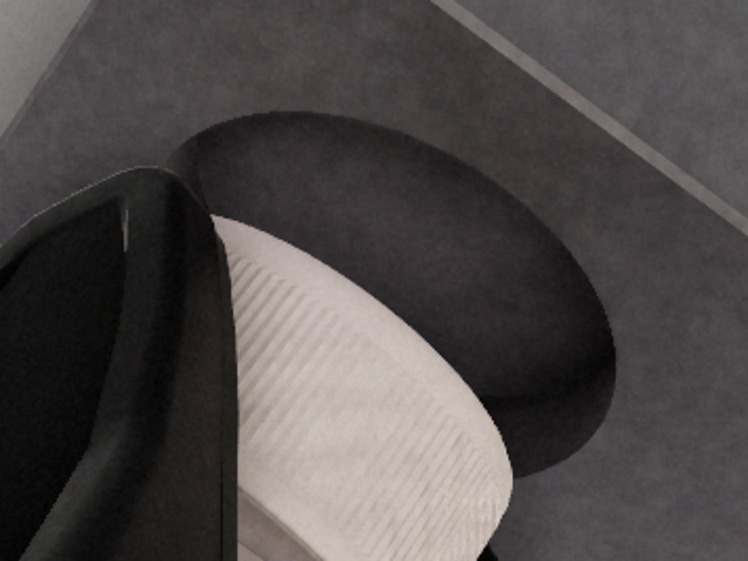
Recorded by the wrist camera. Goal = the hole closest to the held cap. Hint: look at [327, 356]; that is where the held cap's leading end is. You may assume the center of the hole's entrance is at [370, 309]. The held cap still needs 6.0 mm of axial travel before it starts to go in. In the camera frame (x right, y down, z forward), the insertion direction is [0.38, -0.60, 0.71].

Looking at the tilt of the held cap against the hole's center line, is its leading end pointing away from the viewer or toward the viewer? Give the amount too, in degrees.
Toward, 17.0°
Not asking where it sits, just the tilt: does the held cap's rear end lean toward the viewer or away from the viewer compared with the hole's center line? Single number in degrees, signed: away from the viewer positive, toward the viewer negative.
17.0
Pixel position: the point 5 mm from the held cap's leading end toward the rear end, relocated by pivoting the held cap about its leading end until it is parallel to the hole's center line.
[296, 414]
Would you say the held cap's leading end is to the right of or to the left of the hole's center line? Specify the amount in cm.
Left, 0.1 cm
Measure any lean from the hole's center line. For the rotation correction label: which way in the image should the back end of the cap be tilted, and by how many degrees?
Right, 7.5°
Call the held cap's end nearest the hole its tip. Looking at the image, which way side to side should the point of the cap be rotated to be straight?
Left
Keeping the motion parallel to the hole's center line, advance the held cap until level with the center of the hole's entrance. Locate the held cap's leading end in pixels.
[362, 291]
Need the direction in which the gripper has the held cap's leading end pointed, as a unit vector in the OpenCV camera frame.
[0.56, -0.69, 0.46]
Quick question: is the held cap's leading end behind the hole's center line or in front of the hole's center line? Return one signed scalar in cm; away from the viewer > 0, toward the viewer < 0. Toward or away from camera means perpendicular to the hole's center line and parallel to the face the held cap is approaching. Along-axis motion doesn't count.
-0.1
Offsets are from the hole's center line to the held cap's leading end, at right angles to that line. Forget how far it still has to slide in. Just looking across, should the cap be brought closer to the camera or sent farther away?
farther away
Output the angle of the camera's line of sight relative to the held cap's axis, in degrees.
70.8°
